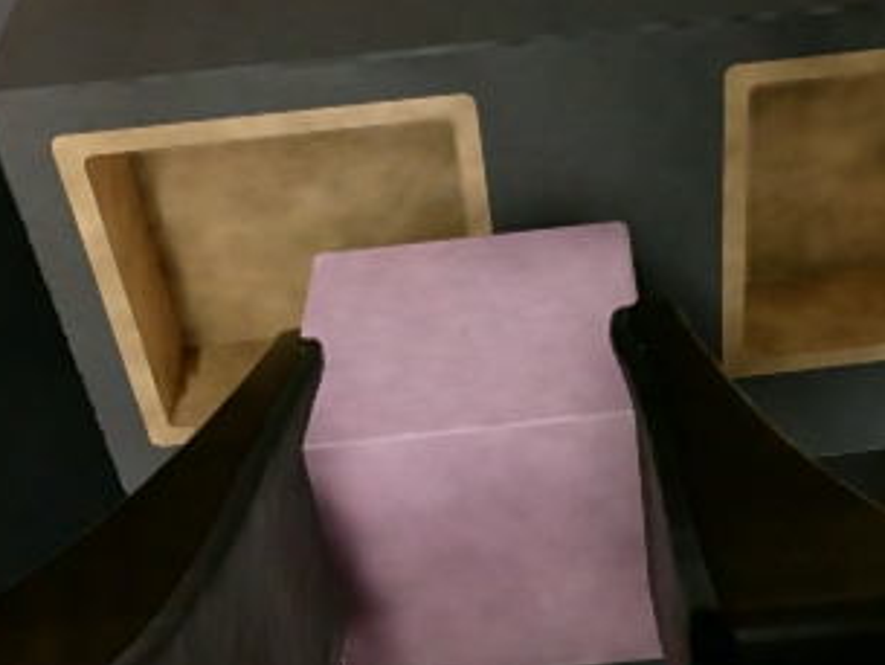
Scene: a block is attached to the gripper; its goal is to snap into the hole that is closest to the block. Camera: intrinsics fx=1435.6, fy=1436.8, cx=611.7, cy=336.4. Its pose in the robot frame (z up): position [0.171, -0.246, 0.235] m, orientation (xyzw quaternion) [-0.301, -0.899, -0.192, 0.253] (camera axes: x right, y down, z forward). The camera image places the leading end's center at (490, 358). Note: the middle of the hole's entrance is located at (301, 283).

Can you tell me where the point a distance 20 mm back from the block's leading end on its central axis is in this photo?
(490, 473)
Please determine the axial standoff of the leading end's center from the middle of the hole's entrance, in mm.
2
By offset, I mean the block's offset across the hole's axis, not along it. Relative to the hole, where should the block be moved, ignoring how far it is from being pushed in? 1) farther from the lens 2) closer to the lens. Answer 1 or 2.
2
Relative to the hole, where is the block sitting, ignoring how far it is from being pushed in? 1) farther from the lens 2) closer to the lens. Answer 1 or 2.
1
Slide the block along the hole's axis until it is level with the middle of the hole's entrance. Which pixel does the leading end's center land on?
(489, 346)
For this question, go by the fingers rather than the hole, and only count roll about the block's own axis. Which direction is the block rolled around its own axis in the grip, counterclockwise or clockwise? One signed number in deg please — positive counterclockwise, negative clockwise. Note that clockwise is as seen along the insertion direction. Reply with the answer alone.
1
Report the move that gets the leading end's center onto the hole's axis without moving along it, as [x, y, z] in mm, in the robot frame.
[12.6, -18.9, -5.8]
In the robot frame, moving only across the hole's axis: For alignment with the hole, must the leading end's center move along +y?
No
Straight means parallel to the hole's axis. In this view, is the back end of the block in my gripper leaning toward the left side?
Yes
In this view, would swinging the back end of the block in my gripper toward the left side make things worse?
Yes
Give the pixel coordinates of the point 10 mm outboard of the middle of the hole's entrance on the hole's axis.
(296, 339)
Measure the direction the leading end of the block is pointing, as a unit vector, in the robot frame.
[-0.61, -0.08, -0.79]
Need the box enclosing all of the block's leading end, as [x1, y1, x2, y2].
[309, 216, 649, 482]
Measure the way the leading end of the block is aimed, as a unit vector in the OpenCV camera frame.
[-0.07, -0.60, 0.80]
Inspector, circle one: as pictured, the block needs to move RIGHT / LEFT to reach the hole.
Left
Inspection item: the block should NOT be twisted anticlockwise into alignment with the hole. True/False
True
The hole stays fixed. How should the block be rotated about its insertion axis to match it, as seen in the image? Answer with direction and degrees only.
clockwise 2 degrees
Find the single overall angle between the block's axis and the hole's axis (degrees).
4
